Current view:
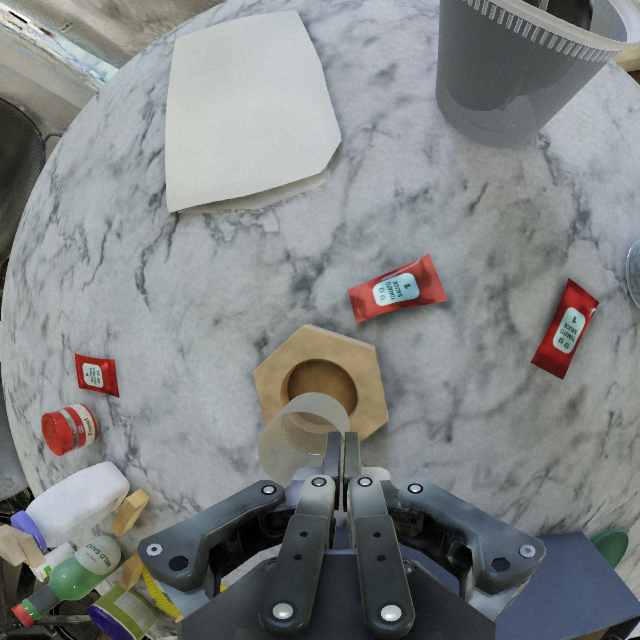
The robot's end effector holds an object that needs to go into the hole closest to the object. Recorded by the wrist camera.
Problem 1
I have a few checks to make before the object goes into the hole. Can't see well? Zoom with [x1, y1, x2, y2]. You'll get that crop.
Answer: [200, 310, 420, 530]
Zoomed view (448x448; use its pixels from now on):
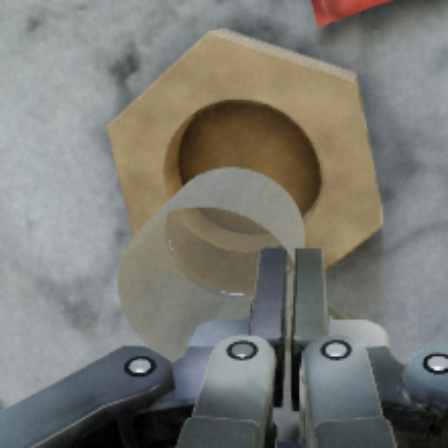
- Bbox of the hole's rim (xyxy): [163, 99, 320, 252]
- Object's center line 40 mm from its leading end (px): (212, 282)
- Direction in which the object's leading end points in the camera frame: [0.13, 0.00, 0.99]

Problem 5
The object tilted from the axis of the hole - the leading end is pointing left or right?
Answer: Left
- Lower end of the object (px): (234, 232)
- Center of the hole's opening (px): (240, 178)
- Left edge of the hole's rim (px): (163, 173)
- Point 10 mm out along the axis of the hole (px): (233, 186)

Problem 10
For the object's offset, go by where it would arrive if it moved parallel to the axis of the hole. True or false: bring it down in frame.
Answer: False

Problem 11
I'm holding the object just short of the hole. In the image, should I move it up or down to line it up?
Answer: up
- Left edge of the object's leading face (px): (167, 228)
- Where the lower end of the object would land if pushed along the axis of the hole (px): (236, 229)
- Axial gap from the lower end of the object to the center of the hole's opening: 0.0028 m
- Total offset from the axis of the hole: 0.0174 m
